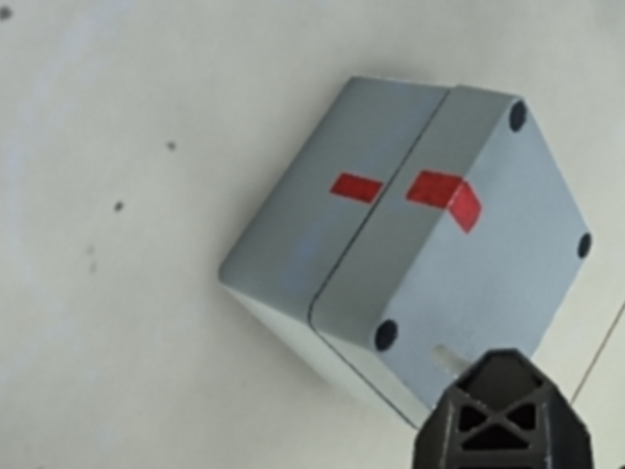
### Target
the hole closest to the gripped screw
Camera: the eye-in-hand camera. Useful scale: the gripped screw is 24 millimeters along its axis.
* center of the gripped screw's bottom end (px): (436, 351)
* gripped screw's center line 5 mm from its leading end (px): (451, 362)
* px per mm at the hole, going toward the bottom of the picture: 4.2
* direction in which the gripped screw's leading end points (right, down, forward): [-0.54, -0.31, 0.78]
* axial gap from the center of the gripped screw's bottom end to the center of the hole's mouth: 20 mm
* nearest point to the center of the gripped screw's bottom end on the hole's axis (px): (456, 365)
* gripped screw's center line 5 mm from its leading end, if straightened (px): (454, 359)
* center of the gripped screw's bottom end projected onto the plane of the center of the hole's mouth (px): (365, 322)
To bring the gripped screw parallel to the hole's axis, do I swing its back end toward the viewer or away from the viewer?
away
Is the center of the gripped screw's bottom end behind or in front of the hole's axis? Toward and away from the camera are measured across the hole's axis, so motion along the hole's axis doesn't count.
in front
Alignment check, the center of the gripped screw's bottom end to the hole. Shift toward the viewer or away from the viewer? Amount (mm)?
away, 10 mm
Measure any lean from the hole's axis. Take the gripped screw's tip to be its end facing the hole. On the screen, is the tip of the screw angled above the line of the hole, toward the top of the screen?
Yes
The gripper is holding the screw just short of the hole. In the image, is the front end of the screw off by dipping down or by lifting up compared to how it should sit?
up
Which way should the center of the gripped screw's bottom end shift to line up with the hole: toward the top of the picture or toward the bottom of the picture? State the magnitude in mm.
down, 1 mm
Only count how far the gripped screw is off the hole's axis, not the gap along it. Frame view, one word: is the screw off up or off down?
up
